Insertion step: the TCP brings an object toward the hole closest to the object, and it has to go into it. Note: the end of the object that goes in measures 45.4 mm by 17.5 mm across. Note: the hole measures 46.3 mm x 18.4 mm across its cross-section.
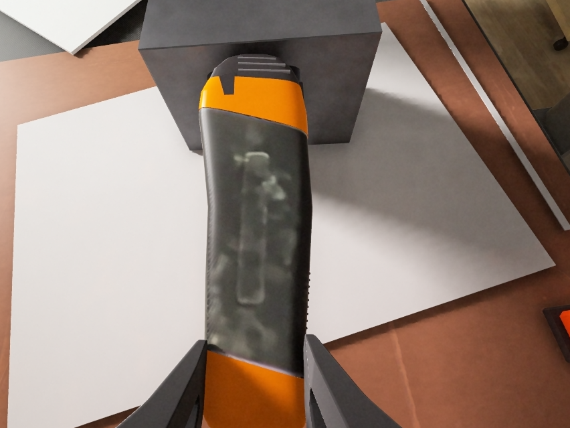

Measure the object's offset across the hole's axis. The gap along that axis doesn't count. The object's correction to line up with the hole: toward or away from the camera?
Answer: Away
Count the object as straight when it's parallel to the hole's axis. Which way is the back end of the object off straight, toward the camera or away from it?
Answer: Away from the camera, by 5°.
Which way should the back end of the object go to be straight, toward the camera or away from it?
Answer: Toward the camera, by 5°.
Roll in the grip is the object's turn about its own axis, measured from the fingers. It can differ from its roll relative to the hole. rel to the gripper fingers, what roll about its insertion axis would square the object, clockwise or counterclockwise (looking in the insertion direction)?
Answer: clockwise
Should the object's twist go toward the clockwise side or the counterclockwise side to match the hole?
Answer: counterclockwise
